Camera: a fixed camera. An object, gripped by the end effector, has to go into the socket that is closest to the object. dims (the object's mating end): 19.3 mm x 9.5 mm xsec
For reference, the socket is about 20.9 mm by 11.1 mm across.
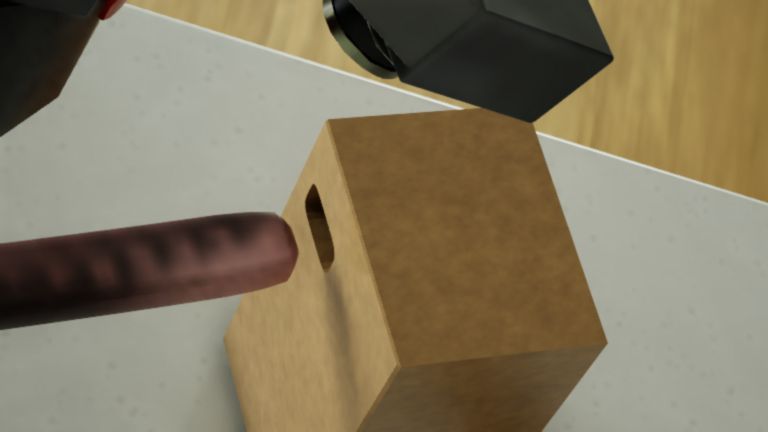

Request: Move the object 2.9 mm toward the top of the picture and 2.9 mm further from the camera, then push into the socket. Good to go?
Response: Not yet. Tilt the object's tail end 4° toward the top of the picture, pivoting on its leading end. Then make that move, and slide it straight in.
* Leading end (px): [292, 243]
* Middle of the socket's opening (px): [319, 228]
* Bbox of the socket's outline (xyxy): [305, 184, 334, 273]
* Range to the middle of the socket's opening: 56.4 cm
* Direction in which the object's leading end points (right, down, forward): [0.91, -0.16, 0.38]
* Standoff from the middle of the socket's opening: 8.2 mm
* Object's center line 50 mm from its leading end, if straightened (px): [83, 263]
